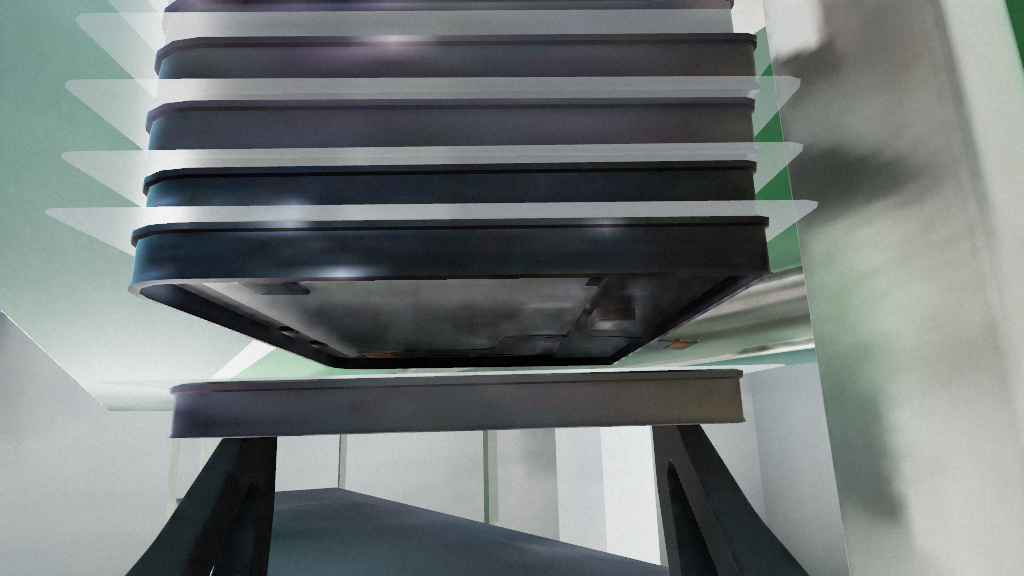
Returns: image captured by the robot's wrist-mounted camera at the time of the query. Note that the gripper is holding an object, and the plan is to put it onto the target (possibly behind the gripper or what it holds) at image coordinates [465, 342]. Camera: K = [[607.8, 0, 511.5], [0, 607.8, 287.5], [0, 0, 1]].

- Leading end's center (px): (467, 393)
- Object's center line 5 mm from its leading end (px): (467, 414)
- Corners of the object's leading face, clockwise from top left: (88, 381), (793, 363), (616, 398), (330, 406)
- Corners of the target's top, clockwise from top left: (87, 284), (782, 270), (614, 365), (334, 371)
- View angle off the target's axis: 82 degrees
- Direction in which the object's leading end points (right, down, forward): [-0.03, -0.98, 0.22]
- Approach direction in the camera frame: [-0.03, -0.97, 0.23]
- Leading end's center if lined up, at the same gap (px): (465, 389)
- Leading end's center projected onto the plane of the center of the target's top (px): (466, 350)
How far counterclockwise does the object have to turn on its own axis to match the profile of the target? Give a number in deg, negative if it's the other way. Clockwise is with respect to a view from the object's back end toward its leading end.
1
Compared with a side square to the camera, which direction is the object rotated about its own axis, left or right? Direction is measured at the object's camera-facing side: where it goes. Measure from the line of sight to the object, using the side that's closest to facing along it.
Left
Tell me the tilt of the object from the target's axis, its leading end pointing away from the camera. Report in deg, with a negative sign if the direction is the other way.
-1
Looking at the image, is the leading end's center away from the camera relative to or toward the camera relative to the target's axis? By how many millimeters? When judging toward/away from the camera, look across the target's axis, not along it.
Away, 15 mm
